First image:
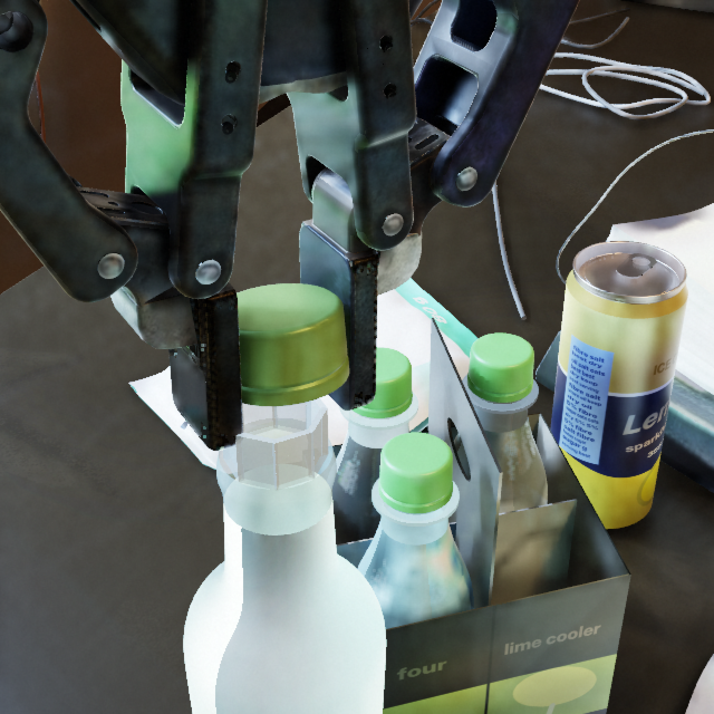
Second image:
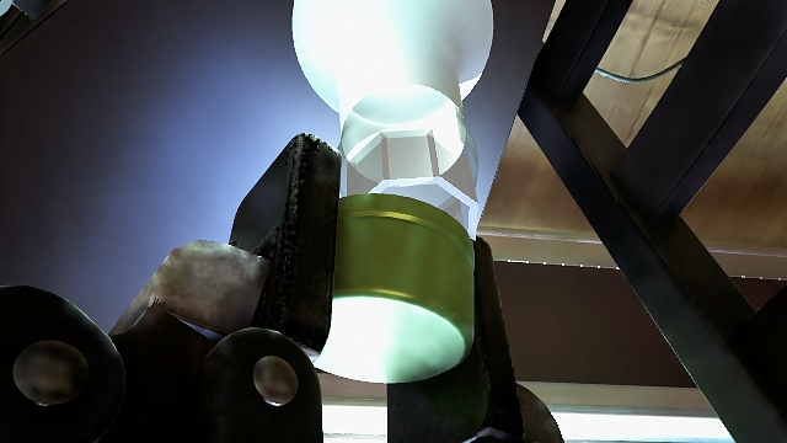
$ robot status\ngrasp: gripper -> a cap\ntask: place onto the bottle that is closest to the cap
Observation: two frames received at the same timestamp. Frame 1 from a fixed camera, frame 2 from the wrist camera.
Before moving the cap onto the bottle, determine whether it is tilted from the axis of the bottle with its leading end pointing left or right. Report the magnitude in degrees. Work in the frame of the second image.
8 deg right
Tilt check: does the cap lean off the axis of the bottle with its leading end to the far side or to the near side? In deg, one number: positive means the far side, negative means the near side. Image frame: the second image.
-7
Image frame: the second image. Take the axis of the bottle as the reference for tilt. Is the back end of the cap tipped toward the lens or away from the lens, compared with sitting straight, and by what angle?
Away from the lens, 7°
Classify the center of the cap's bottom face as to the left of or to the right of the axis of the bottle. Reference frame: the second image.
Left
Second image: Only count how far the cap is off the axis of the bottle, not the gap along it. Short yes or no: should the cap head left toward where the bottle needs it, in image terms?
No
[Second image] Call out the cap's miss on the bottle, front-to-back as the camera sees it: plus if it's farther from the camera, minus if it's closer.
-1 mm
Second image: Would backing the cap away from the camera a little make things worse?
No
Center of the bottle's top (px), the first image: (273, 410)
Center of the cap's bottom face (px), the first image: (284, 376)
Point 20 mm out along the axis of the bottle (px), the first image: (269, 329)
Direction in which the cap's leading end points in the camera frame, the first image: [0.08, 0.91, 0.41]
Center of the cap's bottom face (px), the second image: (385, 251)
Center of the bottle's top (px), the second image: (412, 227)
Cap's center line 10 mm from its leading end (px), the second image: (378, 307)
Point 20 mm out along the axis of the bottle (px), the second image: (422, 328)
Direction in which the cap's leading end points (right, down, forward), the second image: [0.08, -0.78, 0.62]
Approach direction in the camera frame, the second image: [-0.05, -0.69, 0.72]
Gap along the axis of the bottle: 6 mm
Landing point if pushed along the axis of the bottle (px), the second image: (383, 226)
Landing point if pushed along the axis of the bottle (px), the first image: (285, 398)
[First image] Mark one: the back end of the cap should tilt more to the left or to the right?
right
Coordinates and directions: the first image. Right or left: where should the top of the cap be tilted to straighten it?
right
